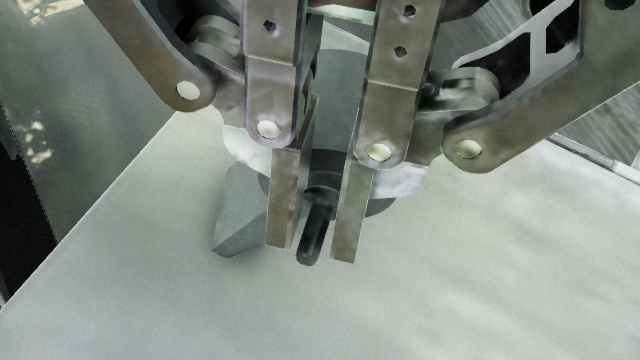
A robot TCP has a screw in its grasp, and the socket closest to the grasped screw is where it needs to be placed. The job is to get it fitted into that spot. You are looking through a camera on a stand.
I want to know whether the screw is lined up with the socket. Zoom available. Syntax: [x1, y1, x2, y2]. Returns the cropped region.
[260, 50, 450, 240]
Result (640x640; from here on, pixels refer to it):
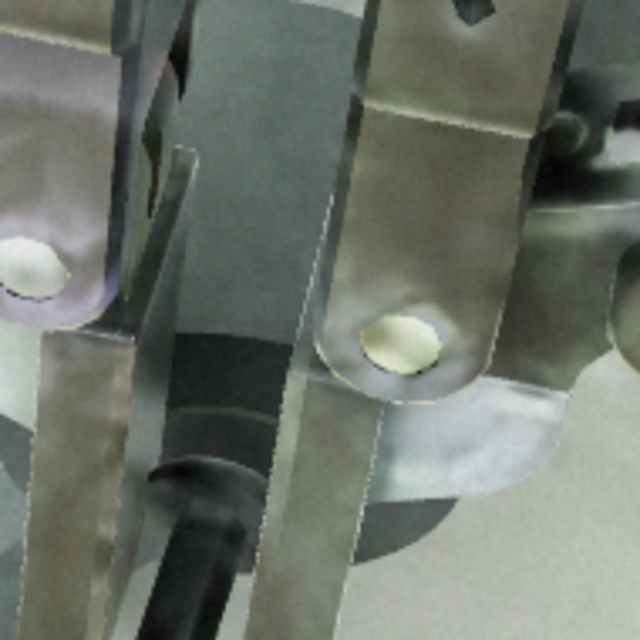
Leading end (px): (226, 482)
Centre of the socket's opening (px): (225, 462)
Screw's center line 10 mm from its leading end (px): (193, 586)
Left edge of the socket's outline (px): (132, 450)
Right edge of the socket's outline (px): (318, 474)
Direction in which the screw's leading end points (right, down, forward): [0.26, -0.81, 0.52]

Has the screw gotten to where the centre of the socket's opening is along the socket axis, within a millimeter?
No
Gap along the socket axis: 8.1 mm
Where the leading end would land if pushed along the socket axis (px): (236, 398)
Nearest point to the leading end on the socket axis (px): (215, 544)

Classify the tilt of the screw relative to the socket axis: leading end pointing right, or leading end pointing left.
Right

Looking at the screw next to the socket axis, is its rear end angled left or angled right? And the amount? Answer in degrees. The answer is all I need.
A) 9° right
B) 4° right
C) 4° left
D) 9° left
D

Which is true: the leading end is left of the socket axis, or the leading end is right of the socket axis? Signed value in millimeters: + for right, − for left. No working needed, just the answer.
0.2

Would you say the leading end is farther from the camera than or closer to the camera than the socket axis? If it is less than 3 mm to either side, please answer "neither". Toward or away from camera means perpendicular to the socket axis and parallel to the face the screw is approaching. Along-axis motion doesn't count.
Closer

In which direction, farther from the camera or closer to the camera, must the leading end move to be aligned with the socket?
Farther
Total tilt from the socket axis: 9°
